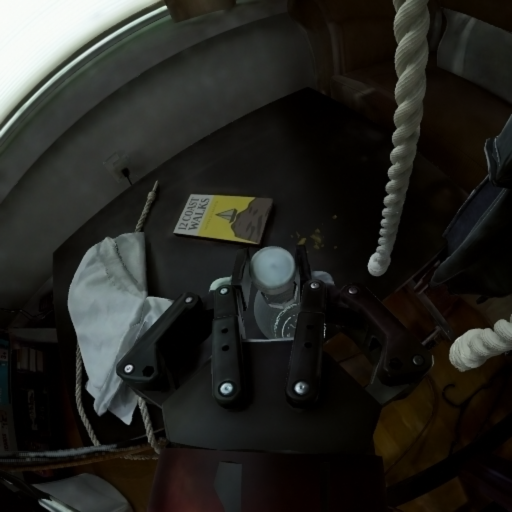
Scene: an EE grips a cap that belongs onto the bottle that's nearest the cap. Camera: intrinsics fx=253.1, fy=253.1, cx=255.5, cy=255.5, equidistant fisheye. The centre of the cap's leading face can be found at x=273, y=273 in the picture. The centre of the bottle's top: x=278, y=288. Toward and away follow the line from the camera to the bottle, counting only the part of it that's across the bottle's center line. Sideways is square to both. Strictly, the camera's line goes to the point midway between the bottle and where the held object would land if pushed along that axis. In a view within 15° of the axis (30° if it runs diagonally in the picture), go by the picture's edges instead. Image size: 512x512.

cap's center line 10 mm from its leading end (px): x=271, y=267
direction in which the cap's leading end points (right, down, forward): [0.16, 0.44, 0.89]
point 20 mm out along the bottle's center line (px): x=272, y=277
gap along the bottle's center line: 3.1 mm
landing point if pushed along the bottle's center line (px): x=274, y=275
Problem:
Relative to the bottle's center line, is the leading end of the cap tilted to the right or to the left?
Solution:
left
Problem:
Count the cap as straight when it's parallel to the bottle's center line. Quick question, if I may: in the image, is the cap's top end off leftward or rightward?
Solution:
It is off 5° rightward.
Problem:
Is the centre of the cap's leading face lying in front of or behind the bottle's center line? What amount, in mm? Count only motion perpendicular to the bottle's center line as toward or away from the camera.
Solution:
behind, 9.9 mm
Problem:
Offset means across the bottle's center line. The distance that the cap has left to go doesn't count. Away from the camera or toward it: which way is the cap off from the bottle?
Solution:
away
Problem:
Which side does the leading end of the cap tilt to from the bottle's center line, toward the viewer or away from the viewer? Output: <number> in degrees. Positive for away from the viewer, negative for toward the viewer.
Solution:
2
